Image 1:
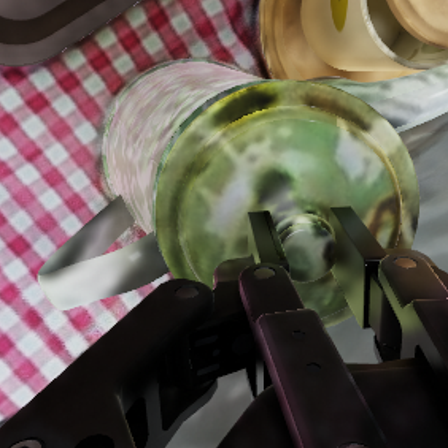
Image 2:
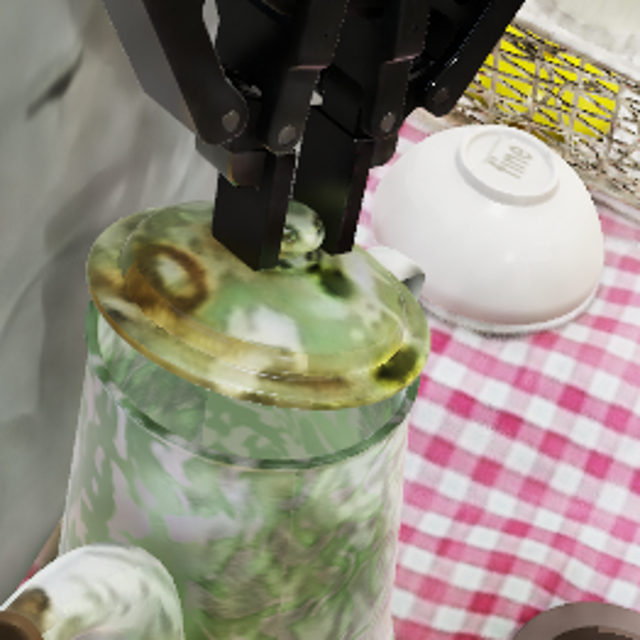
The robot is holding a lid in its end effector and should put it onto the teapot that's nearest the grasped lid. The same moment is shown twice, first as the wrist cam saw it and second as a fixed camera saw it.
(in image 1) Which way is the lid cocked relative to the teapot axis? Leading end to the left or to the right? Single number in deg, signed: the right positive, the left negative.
+11
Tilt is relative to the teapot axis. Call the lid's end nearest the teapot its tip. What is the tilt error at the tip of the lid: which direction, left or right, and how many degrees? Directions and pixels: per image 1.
Right, 11°
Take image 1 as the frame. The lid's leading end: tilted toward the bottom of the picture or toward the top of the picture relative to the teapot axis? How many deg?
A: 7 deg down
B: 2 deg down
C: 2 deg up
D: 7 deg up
D
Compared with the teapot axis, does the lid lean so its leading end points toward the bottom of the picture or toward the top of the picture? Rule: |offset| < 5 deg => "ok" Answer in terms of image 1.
Up
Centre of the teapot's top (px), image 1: [274, 206]
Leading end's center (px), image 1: [287, 214]
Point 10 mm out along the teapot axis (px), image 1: [283, 212]
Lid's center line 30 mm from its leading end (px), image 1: [303, 249]
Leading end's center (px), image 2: [265, 307]
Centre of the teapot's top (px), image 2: [260, 342]
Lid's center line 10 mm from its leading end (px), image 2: [271, 279]
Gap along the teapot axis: 15.5 mm
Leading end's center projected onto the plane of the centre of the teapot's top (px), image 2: [260, 342]
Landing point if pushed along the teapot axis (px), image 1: [274, 205]
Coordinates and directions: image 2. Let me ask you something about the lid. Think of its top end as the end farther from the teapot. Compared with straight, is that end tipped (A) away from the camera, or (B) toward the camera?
A
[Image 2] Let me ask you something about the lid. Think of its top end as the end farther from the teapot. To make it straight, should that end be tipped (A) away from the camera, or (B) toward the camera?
B
